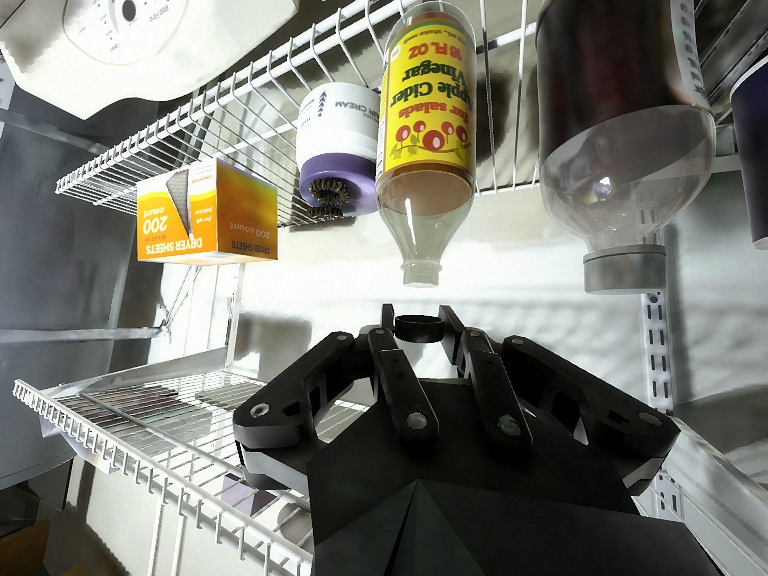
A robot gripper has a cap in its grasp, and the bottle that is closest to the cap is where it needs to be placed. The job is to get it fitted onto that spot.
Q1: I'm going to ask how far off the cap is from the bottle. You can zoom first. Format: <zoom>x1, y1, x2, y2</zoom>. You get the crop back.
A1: <zoom>370, 250, 470, 350</zoom>
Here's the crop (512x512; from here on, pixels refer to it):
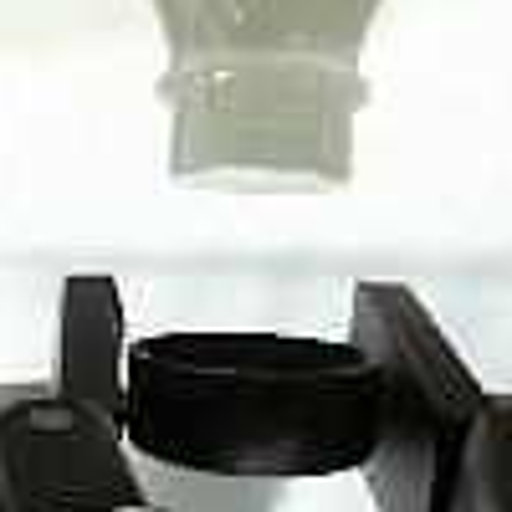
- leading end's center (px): [252, 350]
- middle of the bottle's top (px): [258, 184]
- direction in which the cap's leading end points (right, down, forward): [0.03, -1.00, -0.05]
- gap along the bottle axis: 0.0224 m
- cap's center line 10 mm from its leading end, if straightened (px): [249, 435]
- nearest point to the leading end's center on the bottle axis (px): [251, 351]
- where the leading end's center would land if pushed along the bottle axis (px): [259, 165]

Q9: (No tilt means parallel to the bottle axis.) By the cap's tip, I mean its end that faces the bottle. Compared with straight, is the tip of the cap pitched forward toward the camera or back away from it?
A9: The tip is pitched forward toward the camera.

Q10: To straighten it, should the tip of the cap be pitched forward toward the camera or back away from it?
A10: The tip should be pitched back away from the camera.

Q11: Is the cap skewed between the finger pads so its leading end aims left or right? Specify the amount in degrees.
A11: 0°

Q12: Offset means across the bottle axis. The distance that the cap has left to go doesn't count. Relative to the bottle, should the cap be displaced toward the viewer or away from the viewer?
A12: Away from the viewer

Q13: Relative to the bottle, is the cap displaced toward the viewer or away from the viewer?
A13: Toward the viewer
